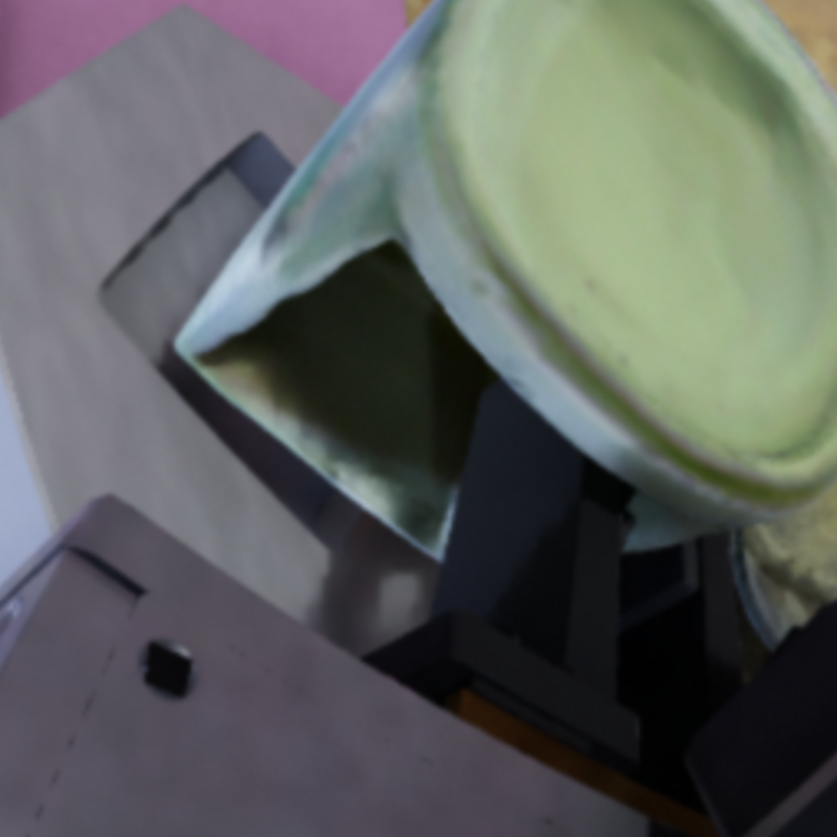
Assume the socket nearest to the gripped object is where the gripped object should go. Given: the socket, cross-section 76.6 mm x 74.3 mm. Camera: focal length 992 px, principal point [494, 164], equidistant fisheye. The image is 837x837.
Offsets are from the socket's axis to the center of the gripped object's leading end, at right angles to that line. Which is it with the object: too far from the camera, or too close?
Too close to the camera, 7.6 mm.

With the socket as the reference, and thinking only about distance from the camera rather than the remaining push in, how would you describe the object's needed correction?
Further from the camera

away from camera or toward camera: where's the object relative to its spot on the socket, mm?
toward camera, 7.6 mm

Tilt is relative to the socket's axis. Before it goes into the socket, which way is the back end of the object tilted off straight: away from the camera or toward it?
The back end is tilted 17° toward the camera.

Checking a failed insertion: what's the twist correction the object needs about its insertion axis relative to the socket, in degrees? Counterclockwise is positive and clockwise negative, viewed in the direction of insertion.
-5°

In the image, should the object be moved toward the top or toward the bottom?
Top

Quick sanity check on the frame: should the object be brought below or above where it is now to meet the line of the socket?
Above

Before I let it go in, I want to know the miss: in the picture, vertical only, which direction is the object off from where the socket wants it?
Down
